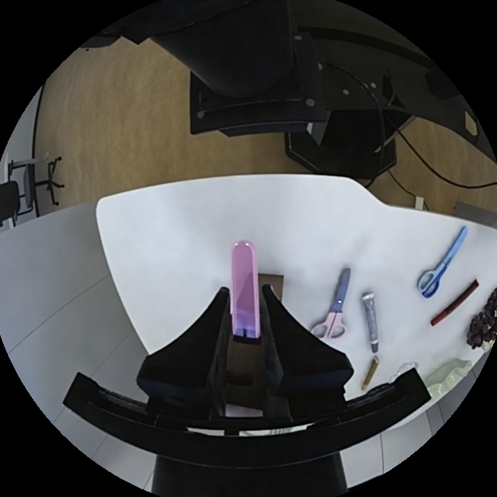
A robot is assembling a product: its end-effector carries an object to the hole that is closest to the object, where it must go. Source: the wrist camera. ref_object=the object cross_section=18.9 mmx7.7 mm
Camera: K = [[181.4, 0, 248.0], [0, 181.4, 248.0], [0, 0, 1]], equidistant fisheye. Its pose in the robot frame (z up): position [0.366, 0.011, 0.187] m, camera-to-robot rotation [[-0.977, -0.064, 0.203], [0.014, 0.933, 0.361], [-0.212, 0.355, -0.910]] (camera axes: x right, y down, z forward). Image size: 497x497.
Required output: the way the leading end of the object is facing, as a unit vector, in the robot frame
[-0.01, 1.00, 0.02]
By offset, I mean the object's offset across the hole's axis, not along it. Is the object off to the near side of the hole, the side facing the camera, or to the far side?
far
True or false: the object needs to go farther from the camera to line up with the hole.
False
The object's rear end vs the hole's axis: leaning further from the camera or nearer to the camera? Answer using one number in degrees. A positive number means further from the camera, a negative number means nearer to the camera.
+1
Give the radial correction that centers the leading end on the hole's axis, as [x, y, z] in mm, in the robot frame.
[-1.2, 0.0, 1.5]
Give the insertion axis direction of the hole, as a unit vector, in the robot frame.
[0.00, 1.00, 0.00]
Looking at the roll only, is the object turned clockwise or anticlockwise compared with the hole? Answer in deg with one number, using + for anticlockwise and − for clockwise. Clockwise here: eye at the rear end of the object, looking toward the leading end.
-1
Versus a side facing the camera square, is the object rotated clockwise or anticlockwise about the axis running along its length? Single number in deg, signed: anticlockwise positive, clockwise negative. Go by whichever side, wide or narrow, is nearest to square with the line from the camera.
-15
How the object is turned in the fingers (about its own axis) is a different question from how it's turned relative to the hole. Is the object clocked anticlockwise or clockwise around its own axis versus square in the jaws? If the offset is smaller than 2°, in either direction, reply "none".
clockwise
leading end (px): (246, 332)
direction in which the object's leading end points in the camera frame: [0.02, 0.94, 0.34]
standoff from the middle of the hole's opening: 5 mm
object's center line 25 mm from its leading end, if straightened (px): (245, 306)
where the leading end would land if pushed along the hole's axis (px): (246, 337)
